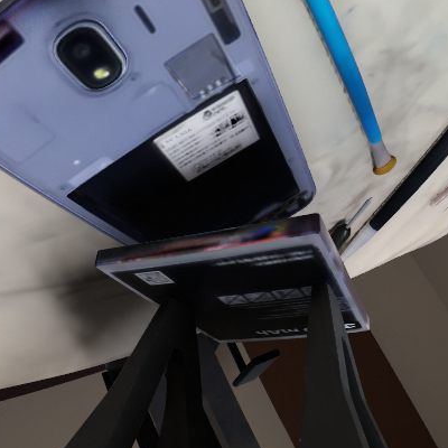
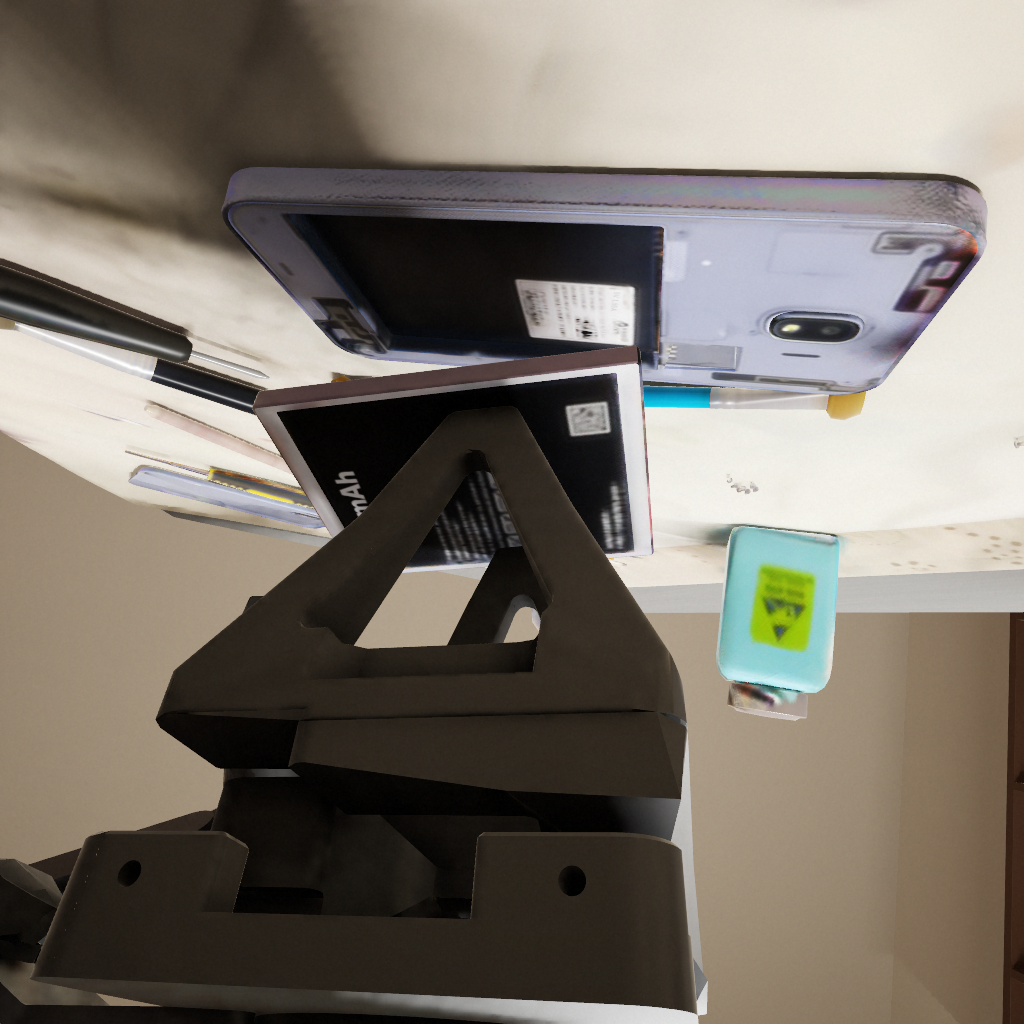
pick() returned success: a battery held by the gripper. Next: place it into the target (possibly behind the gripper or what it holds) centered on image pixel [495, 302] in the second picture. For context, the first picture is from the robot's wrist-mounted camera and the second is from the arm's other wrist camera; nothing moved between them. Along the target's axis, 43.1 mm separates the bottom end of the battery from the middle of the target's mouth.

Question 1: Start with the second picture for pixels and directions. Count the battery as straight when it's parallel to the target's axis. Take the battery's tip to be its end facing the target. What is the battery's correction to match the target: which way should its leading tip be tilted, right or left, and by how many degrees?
Right, 3 degrees
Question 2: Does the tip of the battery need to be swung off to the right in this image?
Yes.
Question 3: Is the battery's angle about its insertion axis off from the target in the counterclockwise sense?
Yes.
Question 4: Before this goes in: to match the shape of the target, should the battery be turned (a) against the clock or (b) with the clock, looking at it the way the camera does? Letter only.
b
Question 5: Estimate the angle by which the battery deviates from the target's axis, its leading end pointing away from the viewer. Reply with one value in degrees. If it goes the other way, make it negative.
28
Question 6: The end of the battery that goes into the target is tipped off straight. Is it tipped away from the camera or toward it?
away
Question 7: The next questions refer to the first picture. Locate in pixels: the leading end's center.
[253, 292]
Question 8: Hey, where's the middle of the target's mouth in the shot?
[203, 193]
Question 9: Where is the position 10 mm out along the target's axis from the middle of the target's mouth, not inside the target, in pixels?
[214, 214]
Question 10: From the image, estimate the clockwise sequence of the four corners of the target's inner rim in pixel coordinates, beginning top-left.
[63, 196], [247, 76], [301, 191], [177, 265]
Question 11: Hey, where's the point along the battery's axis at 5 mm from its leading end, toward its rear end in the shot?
[253, 307]
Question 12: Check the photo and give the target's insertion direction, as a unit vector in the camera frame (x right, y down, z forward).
[-0.42, -0.75, 0.51]
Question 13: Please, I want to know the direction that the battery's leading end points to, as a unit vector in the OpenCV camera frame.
[0.06, -0.82, 0.57]
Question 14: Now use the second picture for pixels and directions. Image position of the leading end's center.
[474, 472]
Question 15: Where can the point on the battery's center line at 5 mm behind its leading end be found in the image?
[472, 488]
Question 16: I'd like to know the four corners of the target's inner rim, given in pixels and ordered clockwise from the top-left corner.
[282, 212], [665, 225], [659, 370], [388, 350]
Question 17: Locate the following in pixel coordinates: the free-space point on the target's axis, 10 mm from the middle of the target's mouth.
[489, 340]
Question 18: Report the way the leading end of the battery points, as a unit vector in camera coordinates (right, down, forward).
[0.04, -0.77, 0.63]
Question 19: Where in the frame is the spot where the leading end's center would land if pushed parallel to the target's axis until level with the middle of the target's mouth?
[503, 303]
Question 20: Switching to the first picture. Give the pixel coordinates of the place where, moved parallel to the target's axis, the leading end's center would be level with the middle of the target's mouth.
[202, 190]
